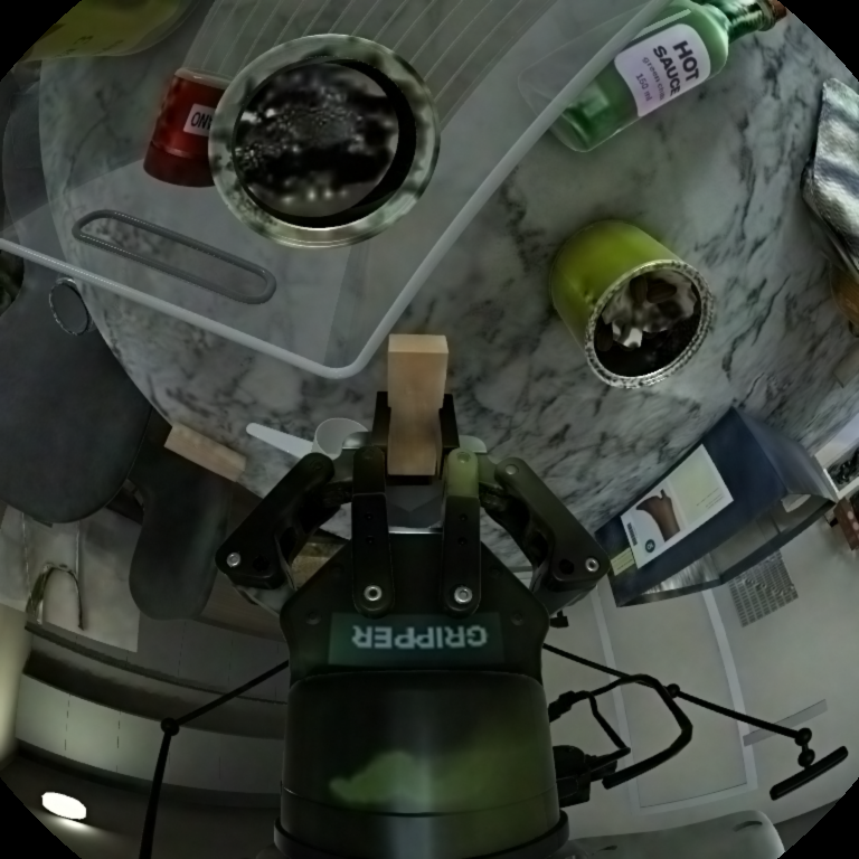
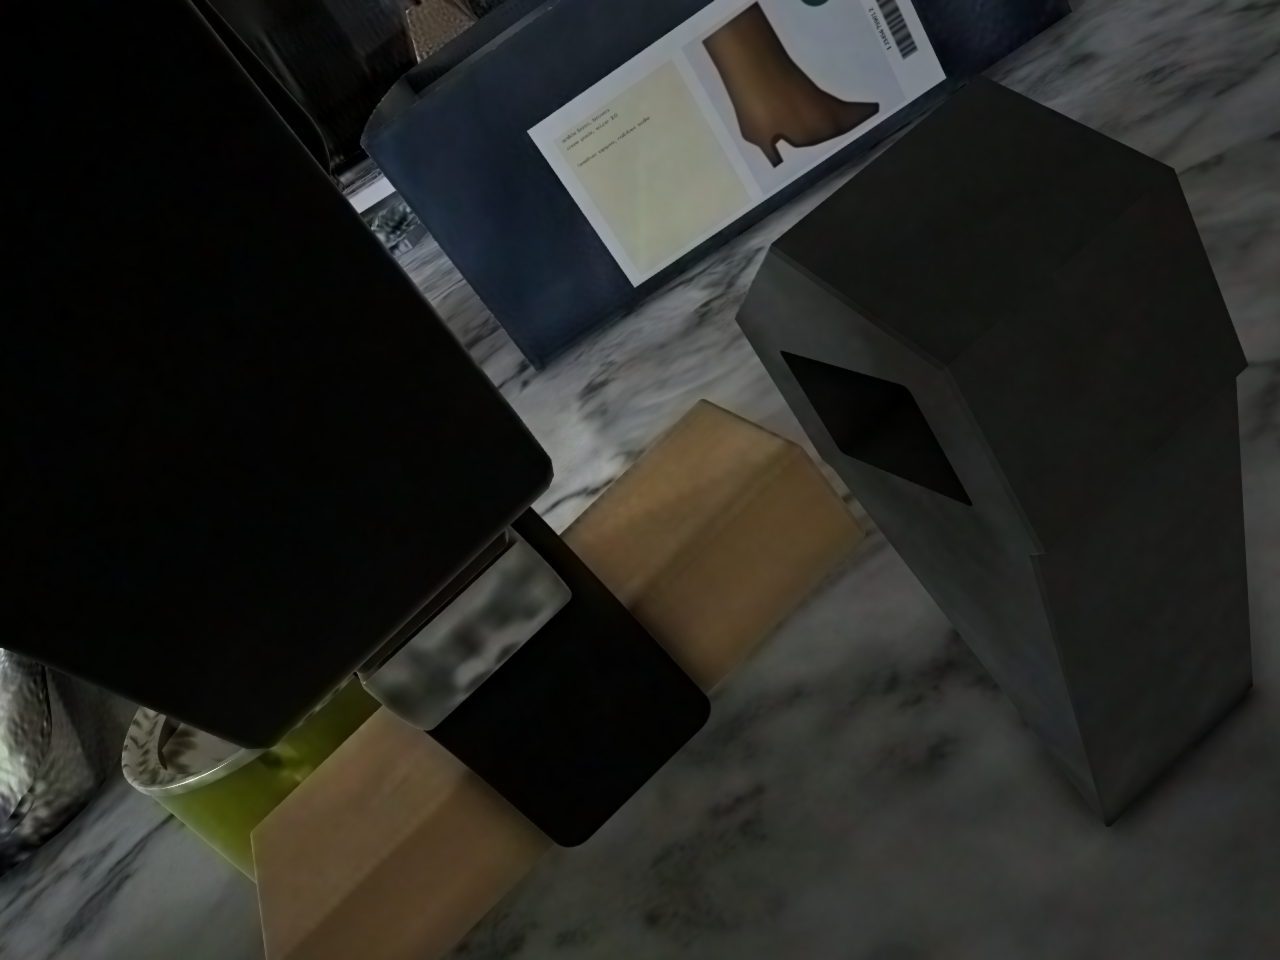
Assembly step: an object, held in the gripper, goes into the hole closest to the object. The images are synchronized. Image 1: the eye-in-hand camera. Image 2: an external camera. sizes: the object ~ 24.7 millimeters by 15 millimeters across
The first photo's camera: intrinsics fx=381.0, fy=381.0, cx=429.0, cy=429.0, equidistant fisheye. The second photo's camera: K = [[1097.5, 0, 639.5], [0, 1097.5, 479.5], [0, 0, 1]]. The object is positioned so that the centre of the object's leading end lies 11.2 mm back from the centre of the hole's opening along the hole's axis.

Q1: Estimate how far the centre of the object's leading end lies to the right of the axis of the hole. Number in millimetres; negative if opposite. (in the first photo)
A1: 2.1

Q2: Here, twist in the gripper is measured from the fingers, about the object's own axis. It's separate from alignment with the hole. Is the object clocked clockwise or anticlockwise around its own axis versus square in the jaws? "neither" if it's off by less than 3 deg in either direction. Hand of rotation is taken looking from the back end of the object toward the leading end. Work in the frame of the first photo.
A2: neither

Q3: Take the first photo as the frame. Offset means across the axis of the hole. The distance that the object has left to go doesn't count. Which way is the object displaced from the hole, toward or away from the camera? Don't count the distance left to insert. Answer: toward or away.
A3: toward

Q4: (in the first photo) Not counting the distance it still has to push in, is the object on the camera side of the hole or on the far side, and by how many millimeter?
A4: On the camera side, 2.9 mm.

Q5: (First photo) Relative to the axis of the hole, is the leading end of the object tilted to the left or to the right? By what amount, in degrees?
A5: left, 1 deg

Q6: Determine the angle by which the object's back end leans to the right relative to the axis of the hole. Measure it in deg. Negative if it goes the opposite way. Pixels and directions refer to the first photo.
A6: 1

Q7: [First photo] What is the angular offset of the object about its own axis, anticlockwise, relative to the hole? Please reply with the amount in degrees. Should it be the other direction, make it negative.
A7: -1

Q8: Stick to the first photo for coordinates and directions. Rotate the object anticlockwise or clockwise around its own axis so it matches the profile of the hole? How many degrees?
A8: anticlockwise, 1 deg

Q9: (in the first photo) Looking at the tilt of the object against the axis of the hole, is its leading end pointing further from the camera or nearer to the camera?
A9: nearer

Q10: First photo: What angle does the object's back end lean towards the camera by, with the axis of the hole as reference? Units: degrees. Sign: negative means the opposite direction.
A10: -5
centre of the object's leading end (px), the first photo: (411, 465)
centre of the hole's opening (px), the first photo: (407, 472)
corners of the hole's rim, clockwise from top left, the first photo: (383, 460), (430, 460), (432, 485), (383, 486)
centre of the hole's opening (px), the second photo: (870, 423)
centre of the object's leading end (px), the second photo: (781, 460)
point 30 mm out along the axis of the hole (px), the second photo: (681, 587)
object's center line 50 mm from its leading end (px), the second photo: (472, 762)
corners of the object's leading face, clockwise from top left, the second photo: (701, 394), (802, 443), (871, 534), (764, 475)
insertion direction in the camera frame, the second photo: [0.76, -0.64, 0.15]
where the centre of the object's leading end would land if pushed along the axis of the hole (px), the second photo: (850, 401)
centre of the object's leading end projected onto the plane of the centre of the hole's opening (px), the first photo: (411, 477)
